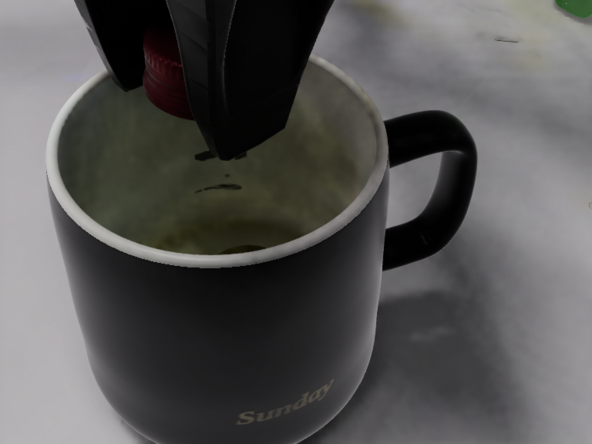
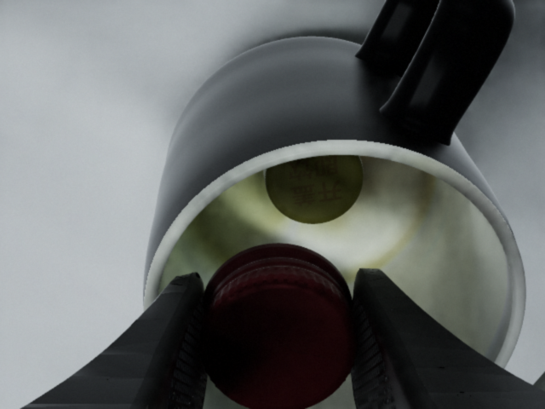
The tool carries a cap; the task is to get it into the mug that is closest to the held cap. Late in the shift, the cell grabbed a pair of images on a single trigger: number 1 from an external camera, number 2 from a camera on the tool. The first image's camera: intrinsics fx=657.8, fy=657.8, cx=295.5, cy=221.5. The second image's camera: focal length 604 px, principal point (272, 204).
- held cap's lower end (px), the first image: (206, 84)
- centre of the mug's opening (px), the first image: (220, 130)
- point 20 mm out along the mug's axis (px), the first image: (215, 59)
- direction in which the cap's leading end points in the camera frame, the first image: [-0.10, 0.70, 0.70]
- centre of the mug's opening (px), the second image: (335, 324)
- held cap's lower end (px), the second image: (277, 313)
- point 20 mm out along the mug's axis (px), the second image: (347, 390)
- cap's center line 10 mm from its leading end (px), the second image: (278, 339)
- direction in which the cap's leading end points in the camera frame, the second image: [-0.02, -0.33, 0.94]
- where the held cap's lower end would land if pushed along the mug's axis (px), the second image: (276, 302)
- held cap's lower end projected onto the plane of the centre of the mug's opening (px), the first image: (207, 96)
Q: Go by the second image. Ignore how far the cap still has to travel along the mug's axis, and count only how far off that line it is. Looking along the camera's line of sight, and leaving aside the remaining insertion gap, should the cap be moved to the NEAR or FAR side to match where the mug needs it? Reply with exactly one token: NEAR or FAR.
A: FAR
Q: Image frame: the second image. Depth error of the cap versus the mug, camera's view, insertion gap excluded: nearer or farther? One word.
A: nearer
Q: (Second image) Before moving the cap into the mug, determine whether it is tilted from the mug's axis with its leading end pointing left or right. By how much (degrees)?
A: left, 1 degree
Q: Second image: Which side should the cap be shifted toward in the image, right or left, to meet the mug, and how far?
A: Right, 11.7 mm
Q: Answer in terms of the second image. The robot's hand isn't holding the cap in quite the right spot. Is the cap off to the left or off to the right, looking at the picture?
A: It's off to the left.
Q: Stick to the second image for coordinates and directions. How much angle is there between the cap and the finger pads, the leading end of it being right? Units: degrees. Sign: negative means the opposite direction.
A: -1
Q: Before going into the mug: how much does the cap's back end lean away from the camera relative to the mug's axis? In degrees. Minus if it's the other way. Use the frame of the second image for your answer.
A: -5
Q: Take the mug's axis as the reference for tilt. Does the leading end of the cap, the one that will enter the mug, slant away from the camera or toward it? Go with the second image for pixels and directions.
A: away
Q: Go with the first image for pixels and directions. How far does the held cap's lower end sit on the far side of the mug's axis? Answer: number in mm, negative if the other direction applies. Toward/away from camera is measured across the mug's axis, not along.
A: 13.4
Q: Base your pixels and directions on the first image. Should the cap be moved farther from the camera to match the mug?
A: No
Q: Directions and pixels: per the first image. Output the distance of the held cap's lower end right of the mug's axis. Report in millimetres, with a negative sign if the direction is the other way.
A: -2.5
